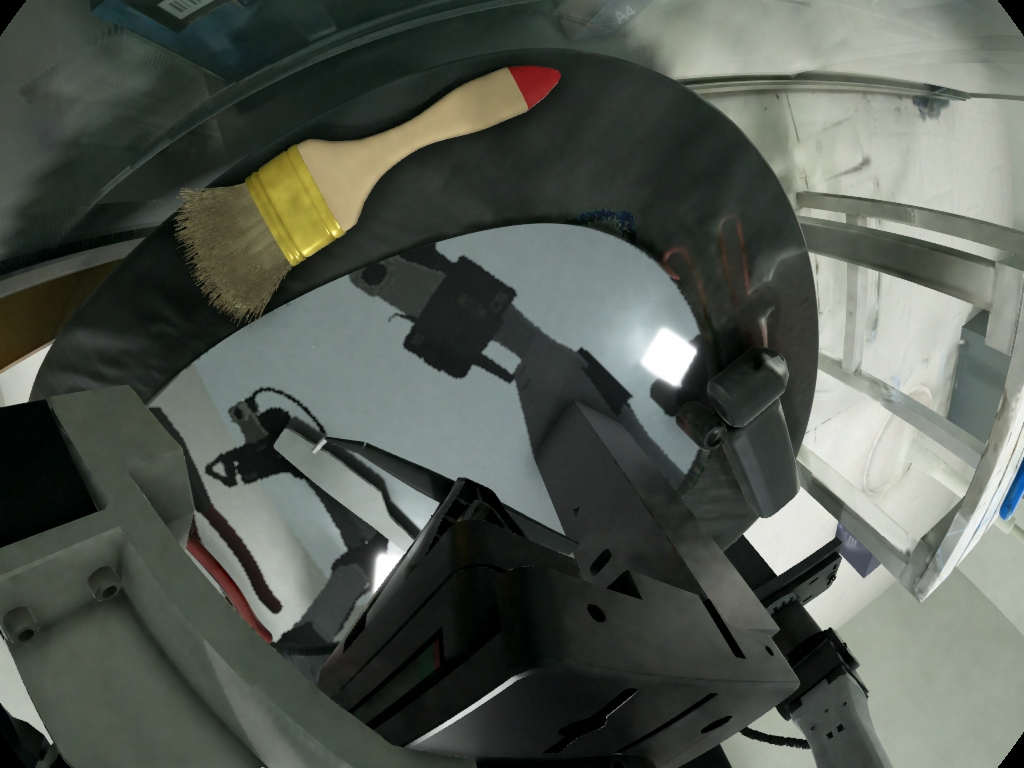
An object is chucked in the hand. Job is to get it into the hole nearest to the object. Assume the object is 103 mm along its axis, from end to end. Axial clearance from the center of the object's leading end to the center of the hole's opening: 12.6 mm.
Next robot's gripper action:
Tilt the object's tail end 5.3° down in the image, pivoting on its leading end. Move the object 2.4 mm down in the image and 3.3 mm closer to the camera. Then push it straight in.

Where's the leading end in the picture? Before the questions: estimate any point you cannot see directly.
(573, 549)

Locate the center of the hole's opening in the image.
(600, 562)

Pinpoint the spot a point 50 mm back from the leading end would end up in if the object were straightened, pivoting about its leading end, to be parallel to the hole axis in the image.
(458, 513)

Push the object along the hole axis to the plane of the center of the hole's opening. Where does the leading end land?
(597, 555)
